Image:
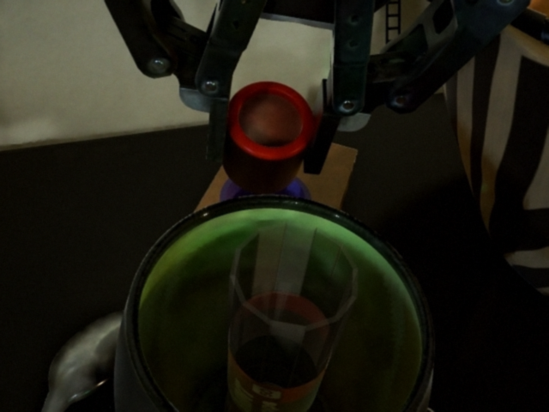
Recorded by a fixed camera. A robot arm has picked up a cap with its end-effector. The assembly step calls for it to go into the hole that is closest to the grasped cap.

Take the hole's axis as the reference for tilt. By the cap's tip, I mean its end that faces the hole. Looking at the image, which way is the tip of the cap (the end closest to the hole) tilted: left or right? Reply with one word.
left
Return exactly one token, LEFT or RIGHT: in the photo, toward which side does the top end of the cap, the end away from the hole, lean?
RIGHT
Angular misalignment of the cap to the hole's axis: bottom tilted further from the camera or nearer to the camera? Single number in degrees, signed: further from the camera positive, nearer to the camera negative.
20
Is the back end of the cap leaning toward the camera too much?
Yes
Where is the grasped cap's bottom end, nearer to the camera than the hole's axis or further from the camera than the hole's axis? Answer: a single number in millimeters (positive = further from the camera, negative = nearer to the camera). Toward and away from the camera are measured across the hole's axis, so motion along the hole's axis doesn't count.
-5.8
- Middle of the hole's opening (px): (265, 198)
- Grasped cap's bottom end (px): (261, 157)
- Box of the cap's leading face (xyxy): [221, 122, 300, 194]
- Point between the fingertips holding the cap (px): (265, 153)
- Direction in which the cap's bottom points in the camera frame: [-0.15, 0.38, 0.91]
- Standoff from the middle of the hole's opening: 33.4 mm
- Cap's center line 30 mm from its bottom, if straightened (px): (266, 106)
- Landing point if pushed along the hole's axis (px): (256, 204)
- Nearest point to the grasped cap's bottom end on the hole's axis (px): (271, 150)
